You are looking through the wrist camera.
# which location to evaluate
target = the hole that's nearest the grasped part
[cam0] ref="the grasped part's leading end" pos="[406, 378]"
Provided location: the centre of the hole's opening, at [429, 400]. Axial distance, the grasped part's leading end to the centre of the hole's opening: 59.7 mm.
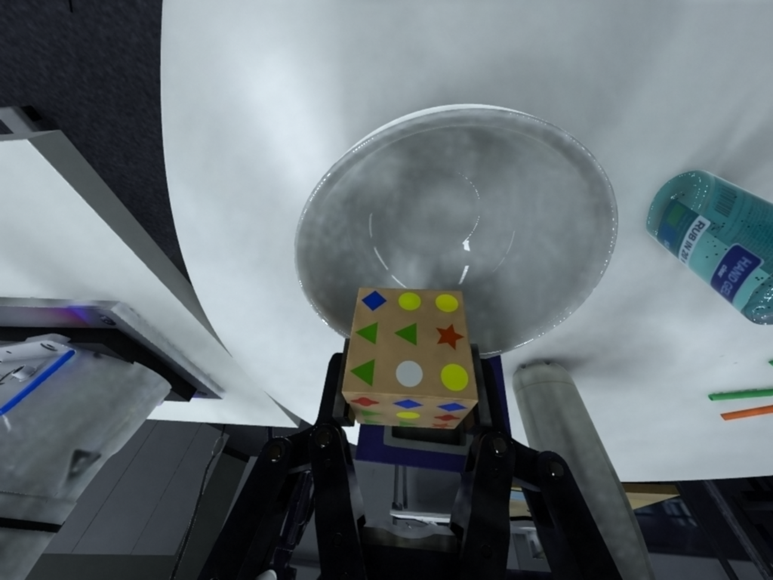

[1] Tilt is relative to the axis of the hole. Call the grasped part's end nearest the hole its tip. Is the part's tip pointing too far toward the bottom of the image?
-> Yes

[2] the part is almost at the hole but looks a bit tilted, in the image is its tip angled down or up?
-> its tip is angled down.

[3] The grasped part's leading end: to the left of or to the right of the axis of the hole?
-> Left

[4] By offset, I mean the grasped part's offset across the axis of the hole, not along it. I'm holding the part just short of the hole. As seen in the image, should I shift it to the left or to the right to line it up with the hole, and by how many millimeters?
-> To the right, 27.8 mm

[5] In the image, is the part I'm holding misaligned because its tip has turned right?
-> Yes

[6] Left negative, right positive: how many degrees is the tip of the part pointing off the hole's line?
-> 7.3°

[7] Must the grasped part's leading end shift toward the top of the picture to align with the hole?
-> No

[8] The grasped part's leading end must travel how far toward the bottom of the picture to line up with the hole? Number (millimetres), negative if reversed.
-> 3.4

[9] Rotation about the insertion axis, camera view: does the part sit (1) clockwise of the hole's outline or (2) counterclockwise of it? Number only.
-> 2

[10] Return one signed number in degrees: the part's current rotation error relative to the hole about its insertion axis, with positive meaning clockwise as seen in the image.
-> -2.6

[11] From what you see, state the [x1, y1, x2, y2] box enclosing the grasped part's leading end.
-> [357, 337, 455, 429]

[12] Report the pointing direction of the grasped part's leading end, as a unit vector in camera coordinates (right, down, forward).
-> [0.04, 0.63, 0.77]

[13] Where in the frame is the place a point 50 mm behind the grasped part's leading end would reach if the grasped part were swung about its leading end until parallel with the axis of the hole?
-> [423, 351]

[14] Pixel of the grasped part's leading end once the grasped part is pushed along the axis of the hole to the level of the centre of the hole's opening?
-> [395, 395]
